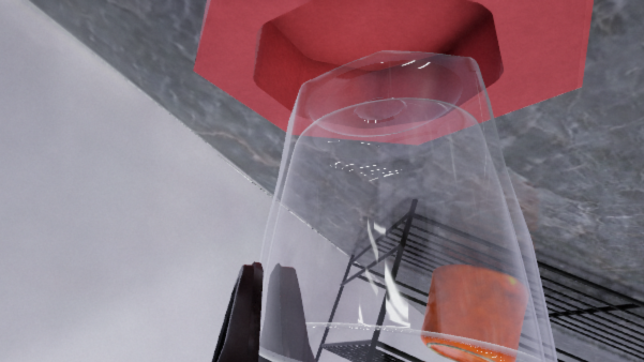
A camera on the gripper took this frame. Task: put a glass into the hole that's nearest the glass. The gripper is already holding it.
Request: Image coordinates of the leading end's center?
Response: (379, 106)
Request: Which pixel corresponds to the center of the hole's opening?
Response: (362, 79)
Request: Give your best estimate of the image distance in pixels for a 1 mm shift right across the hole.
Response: 3.1
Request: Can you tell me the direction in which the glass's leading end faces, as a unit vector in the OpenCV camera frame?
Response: [0.05, -0.99, 0.13]
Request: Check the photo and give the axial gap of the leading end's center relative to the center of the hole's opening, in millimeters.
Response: 5.2
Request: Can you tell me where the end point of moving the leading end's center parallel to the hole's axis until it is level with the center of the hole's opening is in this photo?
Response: (381, 92)
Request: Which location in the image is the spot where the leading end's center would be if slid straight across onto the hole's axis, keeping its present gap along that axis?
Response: (360, 94)
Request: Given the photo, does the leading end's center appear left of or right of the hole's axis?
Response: Right
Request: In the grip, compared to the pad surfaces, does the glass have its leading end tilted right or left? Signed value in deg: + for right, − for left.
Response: -6
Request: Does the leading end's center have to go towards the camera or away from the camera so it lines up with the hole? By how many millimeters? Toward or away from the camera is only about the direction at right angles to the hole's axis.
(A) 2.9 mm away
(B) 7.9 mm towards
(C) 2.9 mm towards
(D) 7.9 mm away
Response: B
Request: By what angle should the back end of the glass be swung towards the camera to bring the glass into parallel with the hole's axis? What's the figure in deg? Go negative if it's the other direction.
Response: -1
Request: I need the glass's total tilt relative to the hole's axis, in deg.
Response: 8
